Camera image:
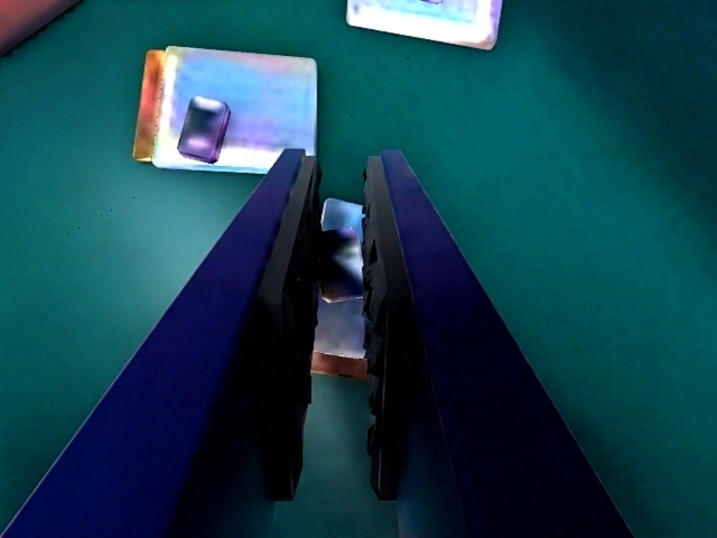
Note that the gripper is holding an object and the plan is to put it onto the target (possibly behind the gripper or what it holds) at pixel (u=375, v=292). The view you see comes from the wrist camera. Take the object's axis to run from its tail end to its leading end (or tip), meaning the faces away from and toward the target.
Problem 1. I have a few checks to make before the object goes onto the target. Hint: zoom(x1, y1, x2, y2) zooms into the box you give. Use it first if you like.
zoom(100, 90, 500, 490)
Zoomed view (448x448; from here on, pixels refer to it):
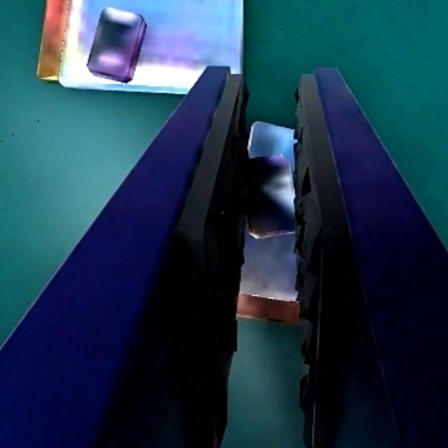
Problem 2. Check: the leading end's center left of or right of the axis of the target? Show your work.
Leading end at (269, 197), target at (308, 226)
Gap along the axis ≈ 13.2 mm
Pushed straight on, it lands at (267, 204)
Its miss has a component of 41.3 px left
Scale that way ≈ 5.06 px/mm
Offset = 41.3 / 5.06 = 8.2 mm
=> Left
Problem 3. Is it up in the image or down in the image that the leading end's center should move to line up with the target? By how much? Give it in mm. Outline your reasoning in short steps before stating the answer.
Leading end at (269, 197), target at (308, 226)
Gap along the axis ≈ 13.2 mm
Pushed straight on, it lands at (267, 204)
Its miss has a component of 21.6 px up in the image
Scale that way ≈ 5.06 px/mm
Offset = 21.6 / 5.06 = 4.3 mm
=> Down, 4.3 mm
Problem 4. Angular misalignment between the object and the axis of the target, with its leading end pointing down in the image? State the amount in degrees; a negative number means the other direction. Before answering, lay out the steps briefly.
Leading end at (269, 197)
10 mm back along its center line: (268, 187)
If it were straight, that would be at (271, 189)
The difference has a component of 2.0 px up in the image
At about 6.36 px/mm, that's 2.0 / 6.36 = 0.3 mm
Its tail end leans asin(0.3 / 10) = 2° that way, so its leading end points down in the image
=> 2
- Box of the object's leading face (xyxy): [239, 155, 300, 239]
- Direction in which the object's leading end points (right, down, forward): [-0.02, 0.14, 0.99]
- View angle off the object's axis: 8°
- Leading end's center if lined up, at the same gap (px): (316, 221)
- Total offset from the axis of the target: 9.2 mm
